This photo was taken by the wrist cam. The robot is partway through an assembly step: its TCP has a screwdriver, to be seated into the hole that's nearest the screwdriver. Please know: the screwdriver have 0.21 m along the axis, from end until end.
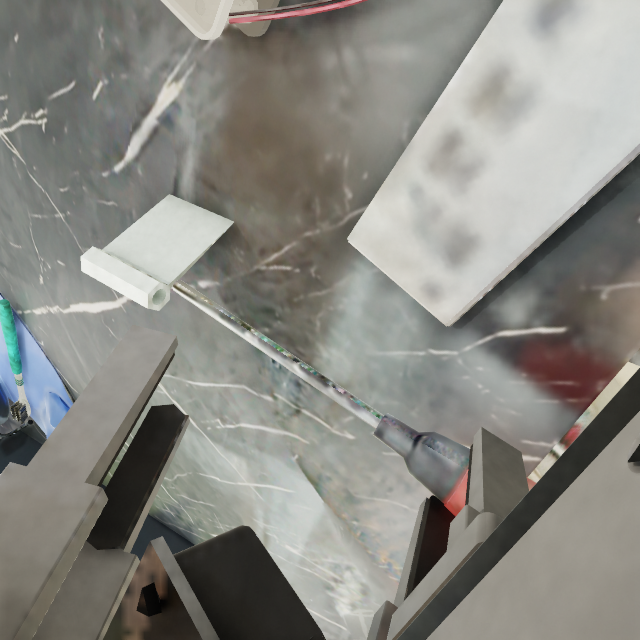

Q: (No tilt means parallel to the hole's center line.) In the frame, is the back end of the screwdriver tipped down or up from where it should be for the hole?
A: down
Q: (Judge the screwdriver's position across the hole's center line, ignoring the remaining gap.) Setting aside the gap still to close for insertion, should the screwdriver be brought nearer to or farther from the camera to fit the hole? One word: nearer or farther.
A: nearer
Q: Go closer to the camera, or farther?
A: Closer.
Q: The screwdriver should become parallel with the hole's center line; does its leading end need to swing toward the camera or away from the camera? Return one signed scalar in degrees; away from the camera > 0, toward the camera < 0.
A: 4
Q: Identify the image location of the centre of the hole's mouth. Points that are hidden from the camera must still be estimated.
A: [159, 296]
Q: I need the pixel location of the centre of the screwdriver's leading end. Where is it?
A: [176, 284]
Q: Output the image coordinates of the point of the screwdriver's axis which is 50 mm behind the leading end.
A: [271, 350]
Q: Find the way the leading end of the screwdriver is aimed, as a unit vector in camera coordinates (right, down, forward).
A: [-0.79, -0.51, 0.33]
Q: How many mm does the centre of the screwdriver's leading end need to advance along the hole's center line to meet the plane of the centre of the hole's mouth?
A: 2.0 mm
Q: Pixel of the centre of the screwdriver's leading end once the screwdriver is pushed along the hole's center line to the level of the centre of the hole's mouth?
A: [173, 282]
